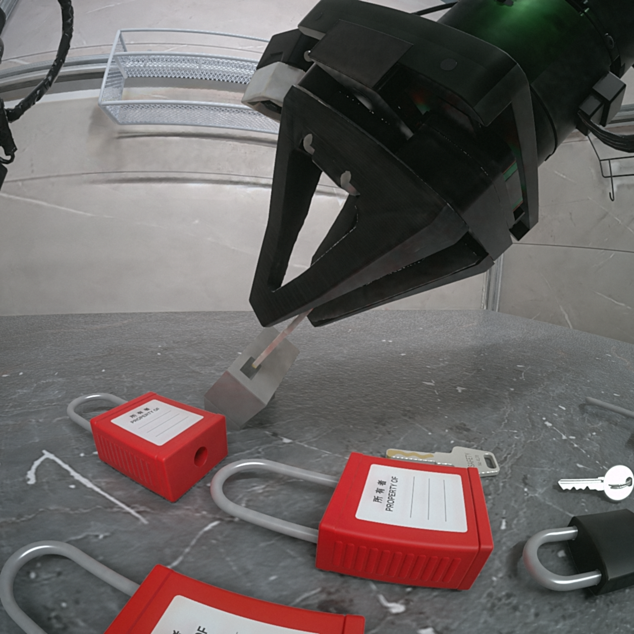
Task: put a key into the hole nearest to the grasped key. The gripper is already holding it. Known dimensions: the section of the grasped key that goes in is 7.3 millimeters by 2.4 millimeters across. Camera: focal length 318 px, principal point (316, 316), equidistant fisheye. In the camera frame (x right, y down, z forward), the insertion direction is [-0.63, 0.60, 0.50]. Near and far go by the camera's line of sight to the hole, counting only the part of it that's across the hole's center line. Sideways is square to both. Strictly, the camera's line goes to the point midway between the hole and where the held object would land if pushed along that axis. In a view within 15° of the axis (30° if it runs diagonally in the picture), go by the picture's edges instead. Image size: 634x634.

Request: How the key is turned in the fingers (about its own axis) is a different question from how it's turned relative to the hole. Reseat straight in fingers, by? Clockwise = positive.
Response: +31°
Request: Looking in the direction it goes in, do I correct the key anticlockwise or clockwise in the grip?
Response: clockwise
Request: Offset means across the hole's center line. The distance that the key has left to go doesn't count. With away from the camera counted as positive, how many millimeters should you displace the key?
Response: -1.9 mm
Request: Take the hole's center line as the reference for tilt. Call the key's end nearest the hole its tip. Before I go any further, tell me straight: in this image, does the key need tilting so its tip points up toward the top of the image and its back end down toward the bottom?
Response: Yes
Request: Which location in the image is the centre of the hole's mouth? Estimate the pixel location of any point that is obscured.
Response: (251, 367)
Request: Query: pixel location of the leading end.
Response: (255, 364)
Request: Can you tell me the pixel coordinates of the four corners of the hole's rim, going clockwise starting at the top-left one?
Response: (251, 355), (262, 365), (251, 380), (239, 369)
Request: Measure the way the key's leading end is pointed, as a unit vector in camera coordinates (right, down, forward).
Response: [-0.61, 0.62, 0.49]
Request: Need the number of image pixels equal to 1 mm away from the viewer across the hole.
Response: 1.5
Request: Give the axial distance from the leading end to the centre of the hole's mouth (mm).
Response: 1.3
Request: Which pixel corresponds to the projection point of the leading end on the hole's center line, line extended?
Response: (252, 366)
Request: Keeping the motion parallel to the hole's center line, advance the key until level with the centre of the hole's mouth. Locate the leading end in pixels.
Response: (253, 366)
